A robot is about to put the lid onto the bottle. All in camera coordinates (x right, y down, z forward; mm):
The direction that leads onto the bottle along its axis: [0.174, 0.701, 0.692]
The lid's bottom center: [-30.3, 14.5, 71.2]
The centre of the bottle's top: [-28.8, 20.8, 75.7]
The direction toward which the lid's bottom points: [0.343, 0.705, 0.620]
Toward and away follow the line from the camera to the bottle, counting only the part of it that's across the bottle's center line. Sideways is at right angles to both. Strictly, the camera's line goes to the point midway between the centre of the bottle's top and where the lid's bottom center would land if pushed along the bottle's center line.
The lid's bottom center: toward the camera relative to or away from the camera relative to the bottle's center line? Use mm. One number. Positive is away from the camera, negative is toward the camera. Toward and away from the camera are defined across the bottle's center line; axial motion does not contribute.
1.0
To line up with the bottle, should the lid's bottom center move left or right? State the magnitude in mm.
left, 0.7 mm
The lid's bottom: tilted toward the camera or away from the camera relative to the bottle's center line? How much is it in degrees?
toward, 9 deg
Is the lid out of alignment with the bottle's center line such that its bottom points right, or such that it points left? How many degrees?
right, 5 deg
